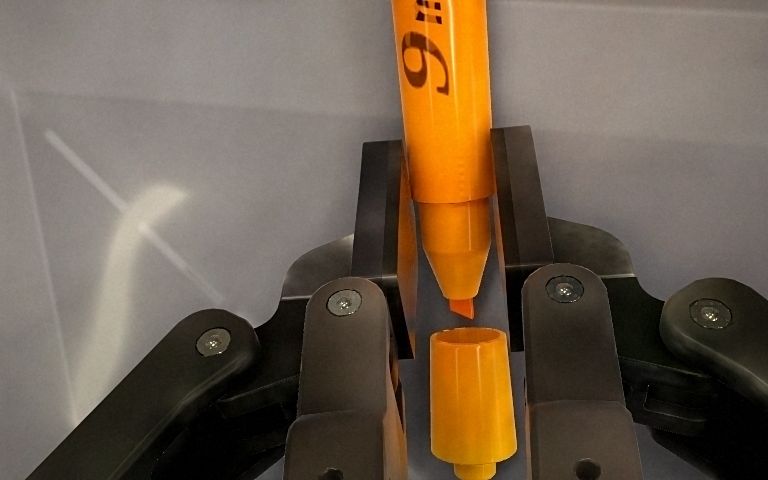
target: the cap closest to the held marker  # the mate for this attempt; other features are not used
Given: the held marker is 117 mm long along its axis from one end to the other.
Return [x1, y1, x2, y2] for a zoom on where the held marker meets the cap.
[320, 150, 570, 400]
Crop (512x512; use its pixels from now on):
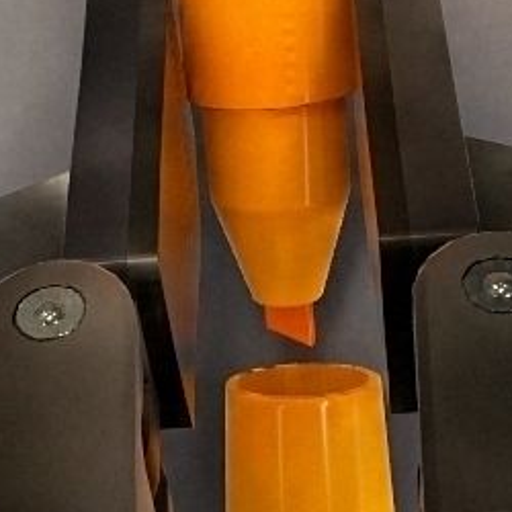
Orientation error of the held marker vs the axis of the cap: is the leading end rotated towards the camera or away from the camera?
away
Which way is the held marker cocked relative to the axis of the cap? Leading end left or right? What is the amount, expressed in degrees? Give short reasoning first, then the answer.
Leading end at [297, 343]
30 mm back along its center line: [275, 52]
If it were straight, that would be at [280, 47]
The difference has a component of 5.7 px left
At about 10.24 px/mm, that's 5.7 / 10.24 = 0.6 mm
Its rear end leans asin(0.6 / 30) = 1° that way, so its leading end points right
=> right, 1 deg
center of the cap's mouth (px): [302, 380]
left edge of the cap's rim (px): [235, 382]
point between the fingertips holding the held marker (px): [268, 50]
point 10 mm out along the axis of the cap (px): [297, 284]
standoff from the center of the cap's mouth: 4.2 mm
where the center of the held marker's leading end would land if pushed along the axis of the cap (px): [299, 384]
